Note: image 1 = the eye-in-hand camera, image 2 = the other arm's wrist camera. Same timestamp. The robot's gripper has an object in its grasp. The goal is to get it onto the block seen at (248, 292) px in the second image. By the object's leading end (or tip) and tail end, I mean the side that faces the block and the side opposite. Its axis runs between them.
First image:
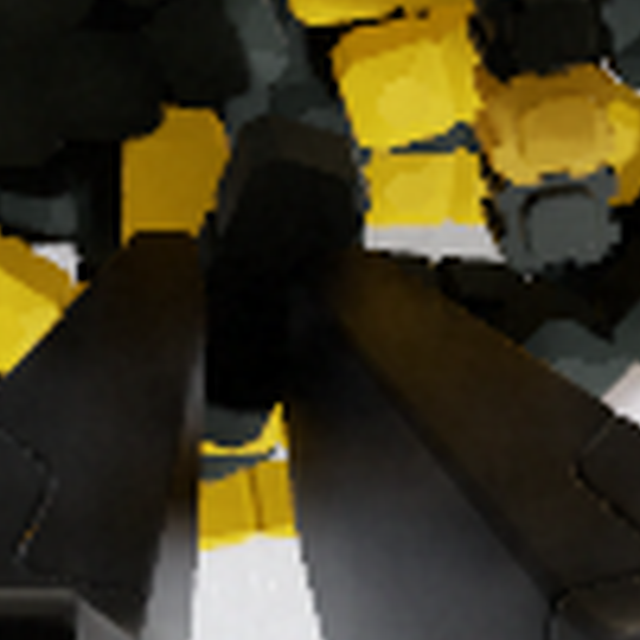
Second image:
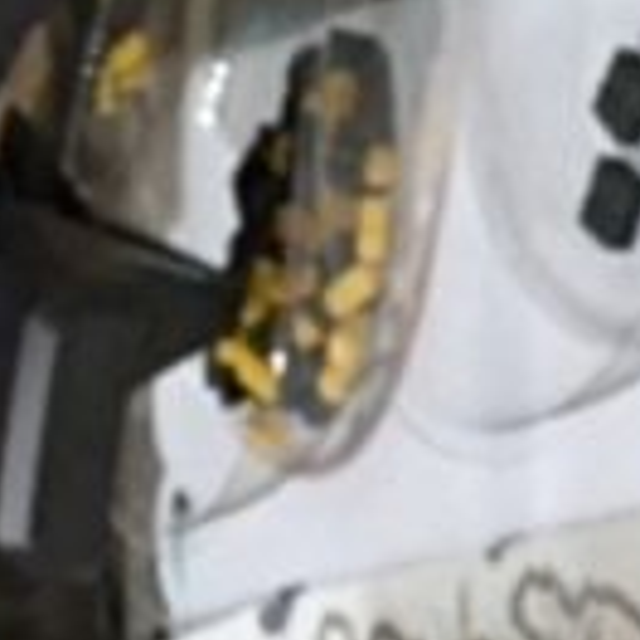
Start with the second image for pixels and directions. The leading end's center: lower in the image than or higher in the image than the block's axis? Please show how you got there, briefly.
Leading end at (240, 296), block at (248, 292)
Gap along the axis ≈ 5.0 mm
Pushed straight on, it lands at (255, 297)
Its miss has a component of 5.1 px toward the bottom of the picture
Scale that way ≈ 4.15 px/mm
Offset = 5.1 / 4.15 = 1.2 mm
Final answer: lower

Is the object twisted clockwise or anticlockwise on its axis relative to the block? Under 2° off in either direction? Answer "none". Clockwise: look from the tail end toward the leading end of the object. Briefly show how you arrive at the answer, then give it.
Across its leading end, its midline runs from (228, 333) to (253, 259)
Matched to the block, that would run from (232, 341) to (249, 251)
So it's rolled about 17° clockwise
Final answer: clockwise

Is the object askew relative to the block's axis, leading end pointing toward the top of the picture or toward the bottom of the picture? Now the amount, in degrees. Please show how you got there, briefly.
Leading end at (240, 296)
10 mm back along its center line: (210, 295)
If it were straight, that would be at (210, 295)
The difference has a component of 0.7 px toward the bottom of the picture
At about 4.25 px/mm, that's 0.7 / 4.25 = 0.2 mm
Its tail end leans asin(0.2 / 10) = 1° that way, so its leading end points toward the top of the picture
Final answer: up, 1°

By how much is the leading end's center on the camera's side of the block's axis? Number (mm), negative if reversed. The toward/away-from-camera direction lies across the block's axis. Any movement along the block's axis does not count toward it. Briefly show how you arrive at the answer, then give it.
The second image: leading end at (240, 296), block at (248, 292)
The first image: leading end at (247, 261), block at (174, 231)
Let g be the gap along the axis, d the offset away from the second image's camera, and s the offset downward in the second image
s ≈ 1.2 mm
In the second image it looks 2.3 mm out along the axis: 0.89 g + 0.46 d = 2.3
In the first image it looks 4.9 mm across the axis (right is positive): -0.97 d + 0.23 s = 4.9
Solving: g = 5.0 mm, d = -4.8 mm
Final answer: 4.8
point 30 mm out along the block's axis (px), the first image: (202, 491)
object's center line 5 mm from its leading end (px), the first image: (253, 300)
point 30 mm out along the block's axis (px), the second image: (157, 286)
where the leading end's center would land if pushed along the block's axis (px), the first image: (240, 226)
